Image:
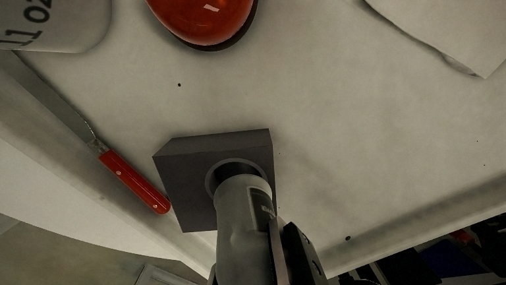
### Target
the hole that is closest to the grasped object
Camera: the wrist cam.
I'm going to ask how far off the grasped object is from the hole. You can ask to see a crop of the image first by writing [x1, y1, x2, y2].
[160, 115, 330, 285]
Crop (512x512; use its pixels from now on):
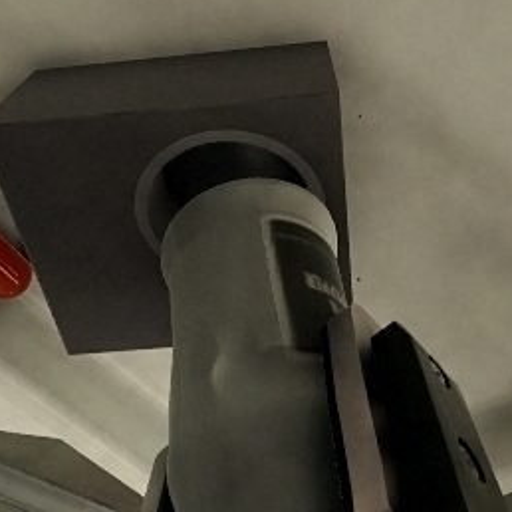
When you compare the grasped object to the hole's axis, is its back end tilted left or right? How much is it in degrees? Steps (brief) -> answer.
Leading end at (250, 247)
50 mm back along its center line: (282, 460)
If it were straight, that would be at (235, 461)
The difference has a component of 47.1 px right
At about 6.0 px/mm, that's 47.1 / 6.0 = 7.8 mm
Its back end leans asin(7.8 / 50) = 9° that way, so its leading end points left
Final answer: 9 deg right
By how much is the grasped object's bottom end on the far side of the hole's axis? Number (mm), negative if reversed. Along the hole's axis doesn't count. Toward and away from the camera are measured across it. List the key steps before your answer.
Leading end at (250, 247), hole at (230, 212)
Gap along the axis ≈ 11.4 mm
Pushed straight in, it lands at (252, 217)
Its miss has a component of 2.9 px away from the camera
Scale that way ≈ 2.93 px/mm
Offset = 2.9 / 2.93 = 1.0 mm
Final answer: 1.0
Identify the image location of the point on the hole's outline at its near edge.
(236, 141)
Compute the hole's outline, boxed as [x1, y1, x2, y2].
[146, 141, 313, 274]
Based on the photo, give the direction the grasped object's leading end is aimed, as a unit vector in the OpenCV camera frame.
[-0.16, -0.43, 0.89]
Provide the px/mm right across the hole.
3.7
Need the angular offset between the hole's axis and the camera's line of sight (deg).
39
